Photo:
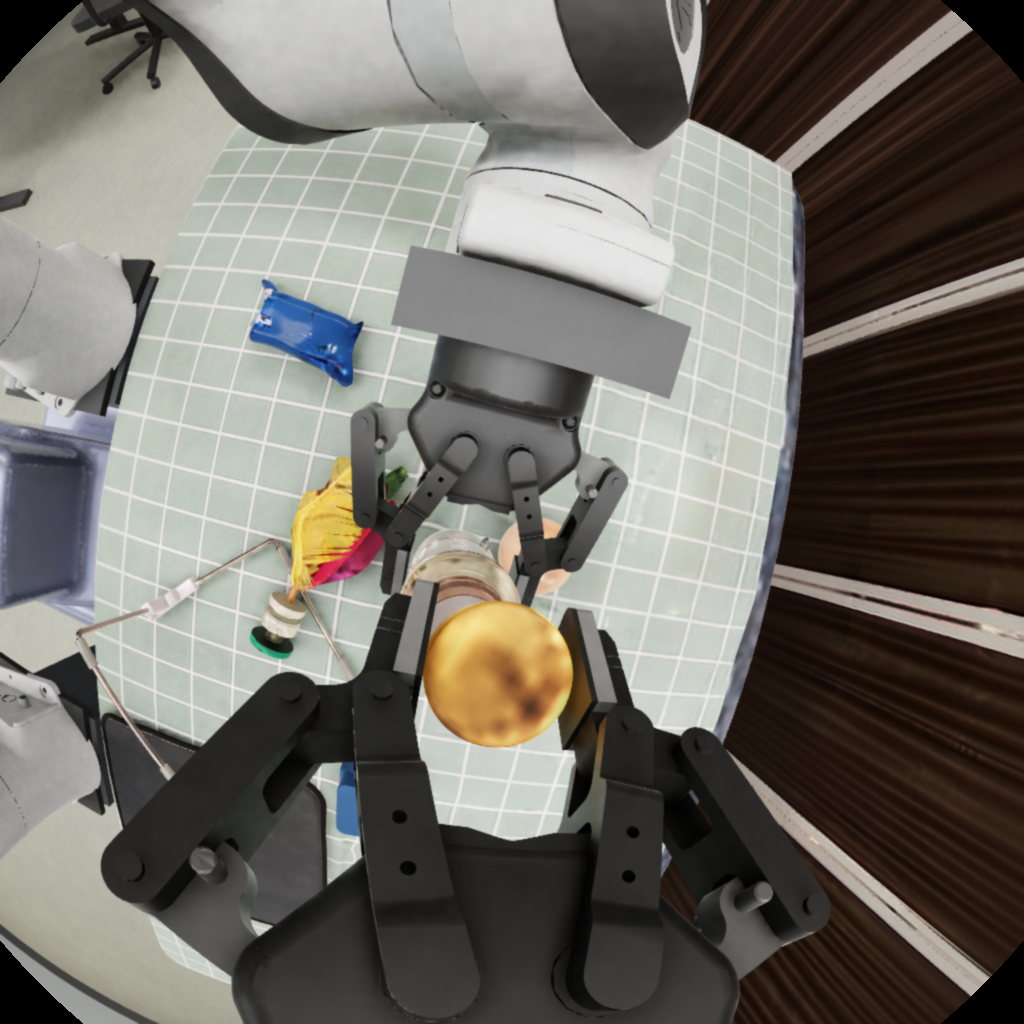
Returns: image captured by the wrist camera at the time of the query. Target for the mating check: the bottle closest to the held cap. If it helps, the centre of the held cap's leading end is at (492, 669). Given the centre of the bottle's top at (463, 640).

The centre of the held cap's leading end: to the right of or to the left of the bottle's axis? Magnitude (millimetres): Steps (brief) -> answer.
Leading end at (492, 669), bottle at (463, 640)
Gap along the axis ≈ 34.4 mm
Pushed straight on, it lands at (482, 634)
Its miss has a component of 19.8 px to the right
Scale that way ≈ 2.78 px/mm
Offset = 19.8 / 2.78 = 7.1 mm
=> 7.1 mm right

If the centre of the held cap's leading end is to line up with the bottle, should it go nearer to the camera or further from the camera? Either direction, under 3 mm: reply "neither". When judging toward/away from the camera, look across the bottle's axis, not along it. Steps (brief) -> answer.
Leading end at (492, 669), bottle at (463, 640)
Gap along the axis ≈ 34.4 mm
Pushed straight on, it lands at (482, 634)
Its miss has a component of 3.1 px nearer to the camera
Scale that way ≈ 2.63 px/mm
Offset = 3.1 / 2.63 = 1.2 mm
=> neither

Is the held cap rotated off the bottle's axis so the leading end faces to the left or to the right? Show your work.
Leading end at (492, 669)
10 mm back along its center line: (497, 673)
If it were straight, that would be at (495, 682)
The difference has a component of 3.0 px to the right
At about 3.75 px/mm, that's 3.0 / 3.75 = 0.8 mm
Its back end leans asin(0.8 / 10) = 5° that way, so its leading end points to the left
=> Left

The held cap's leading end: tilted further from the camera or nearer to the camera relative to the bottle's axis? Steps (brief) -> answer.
Leading end at (492, 669)
10 mm back along its center line: (497, 673)
If it were straight, that would be at (495, 682)
The difference has a component of 8.3 px nearer to the camera
At about 3.38 px/mm, that's 8.3 / 3.38 = 2.5 mm
Its back end leans asin(2.5 / 10) = 14° that way, so its leading end points further from the camera
=> Further

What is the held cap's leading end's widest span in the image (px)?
136

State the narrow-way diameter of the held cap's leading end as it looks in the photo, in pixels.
133

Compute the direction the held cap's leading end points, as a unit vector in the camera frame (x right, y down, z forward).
[-0.17, 0.22, 0.96]

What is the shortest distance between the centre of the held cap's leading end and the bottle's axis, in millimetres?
7.2
